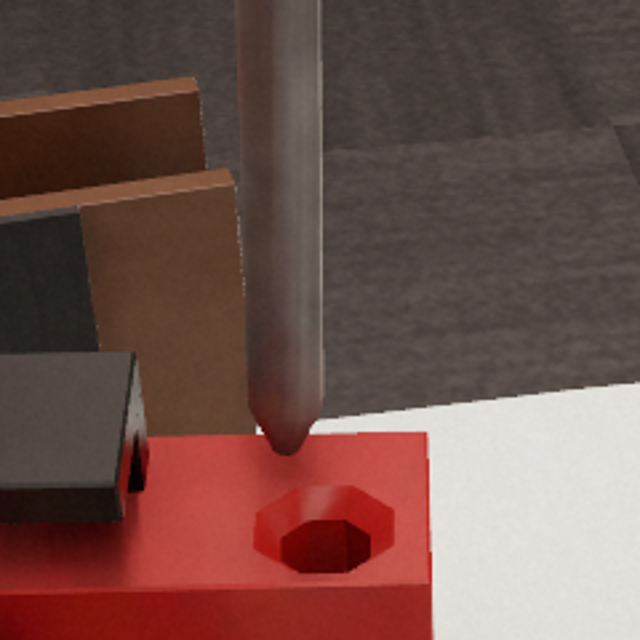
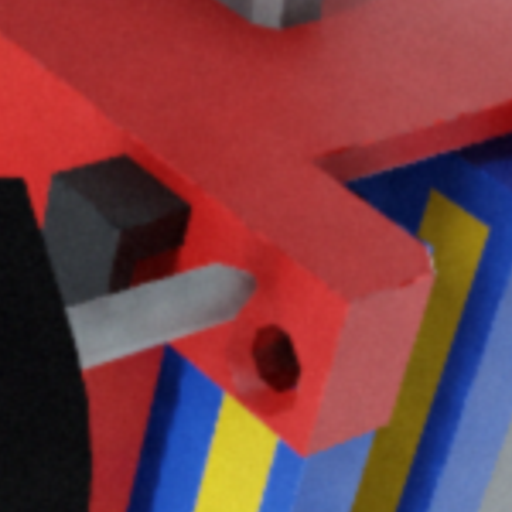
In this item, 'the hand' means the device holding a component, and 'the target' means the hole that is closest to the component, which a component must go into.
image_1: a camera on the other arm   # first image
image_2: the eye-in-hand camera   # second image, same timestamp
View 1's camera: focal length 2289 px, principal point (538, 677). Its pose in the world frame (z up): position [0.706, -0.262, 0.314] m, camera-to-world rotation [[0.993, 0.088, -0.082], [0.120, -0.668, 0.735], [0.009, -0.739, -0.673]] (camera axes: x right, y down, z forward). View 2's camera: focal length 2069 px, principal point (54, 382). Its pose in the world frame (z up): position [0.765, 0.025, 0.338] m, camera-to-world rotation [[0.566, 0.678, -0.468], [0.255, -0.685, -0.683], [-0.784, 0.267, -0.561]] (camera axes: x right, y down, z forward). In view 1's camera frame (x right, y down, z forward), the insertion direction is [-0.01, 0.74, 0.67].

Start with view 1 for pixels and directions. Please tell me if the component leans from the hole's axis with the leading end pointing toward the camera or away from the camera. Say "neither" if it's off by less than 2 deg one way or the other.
toward

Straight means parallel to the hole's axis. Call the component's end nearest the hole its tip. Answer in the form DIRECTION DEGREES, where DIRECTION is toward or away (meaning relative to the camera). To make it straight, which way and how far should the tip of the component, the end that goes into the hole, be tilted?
away 3

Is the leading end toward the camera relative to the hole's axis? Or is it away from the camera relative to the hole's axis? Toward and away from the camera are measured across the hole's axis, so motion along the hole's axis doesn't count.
away

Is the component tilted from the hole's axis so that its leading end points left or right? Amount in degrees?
left, 3 deg

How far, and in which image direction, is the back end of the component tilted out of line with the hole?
3° to the right
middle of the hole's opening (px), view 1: (324, 528)
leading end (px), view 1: (286, 451)
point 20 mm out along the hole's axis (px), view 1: (310, 322)
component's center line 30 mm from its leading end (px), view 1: (280, 120)
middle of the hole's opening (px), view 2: (262, 363)
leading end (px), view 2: (251, 282)
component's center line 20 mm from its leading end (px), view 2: (112, 326)
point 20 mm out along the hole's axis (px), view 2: (119, 414)
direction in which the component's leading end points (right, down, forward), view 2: [0.75, -0.25, 0.62]
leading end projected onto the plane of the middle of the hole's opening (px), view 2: (260, 279)
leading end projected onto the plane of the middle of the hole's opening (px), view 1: (287, 464)

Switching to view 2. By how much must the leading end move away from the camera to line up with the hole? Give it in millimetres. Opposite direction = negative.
+4.2

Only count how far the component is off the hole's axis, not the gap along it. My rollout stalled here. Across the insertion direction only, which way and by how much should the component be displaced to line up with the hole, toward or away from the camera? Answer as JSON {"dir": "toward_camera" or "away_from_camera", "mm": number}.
{"dir": "away_from_camera", "mm": 4.2}
